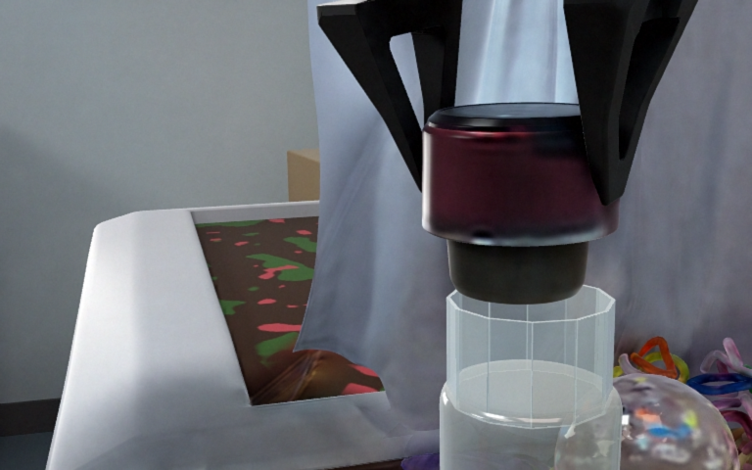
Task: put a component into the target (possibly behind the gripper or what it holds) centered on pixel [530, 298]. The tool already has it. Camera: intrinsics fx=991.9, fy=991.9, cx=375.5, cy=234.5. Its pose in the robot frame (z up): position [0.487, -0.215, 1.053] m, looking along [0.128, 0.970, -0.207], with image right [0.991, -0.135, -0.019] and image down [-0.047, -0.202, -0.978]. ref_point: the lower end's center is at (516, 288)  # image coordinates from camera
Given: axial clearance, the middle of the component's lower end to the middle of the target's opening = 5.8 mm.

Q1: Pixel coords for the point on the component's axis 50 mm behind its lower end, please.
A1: (518, 152)
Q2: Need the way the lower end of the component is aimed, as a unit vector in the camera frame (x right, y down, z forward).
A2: [0.02, 0.98, 0.21]
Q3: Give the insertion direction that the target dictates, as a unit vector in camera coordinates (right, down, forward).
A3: [0.02, 0.98, 0.21]
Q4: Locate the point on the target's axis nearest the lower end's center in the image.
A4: (530, 283)
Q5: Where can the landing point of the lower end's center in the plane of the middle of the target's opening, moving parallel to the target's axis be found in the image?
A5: (516, 303)
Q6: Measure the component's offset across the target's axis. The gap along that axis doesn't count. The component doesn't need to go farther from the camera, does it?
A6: Yes, it does.
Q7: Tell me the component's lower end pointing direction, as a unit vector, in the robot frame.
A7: [0.00, 0.01, -1.00]
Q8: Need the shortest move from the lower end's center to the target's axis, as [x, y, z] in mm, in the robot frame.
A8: [6.9, 5.8, 0.0]
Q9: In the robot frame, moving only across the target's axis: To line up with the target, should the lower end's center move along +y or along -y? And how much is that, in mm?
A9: +y, 5.8 mm
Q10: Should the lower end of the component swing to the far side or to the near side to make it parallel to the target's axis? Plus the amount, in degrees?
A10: Near side, 0.4 degrees
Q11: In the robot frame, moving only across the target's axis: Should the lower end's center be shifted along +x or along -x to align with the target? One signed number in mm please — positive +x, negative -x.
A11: 6.9
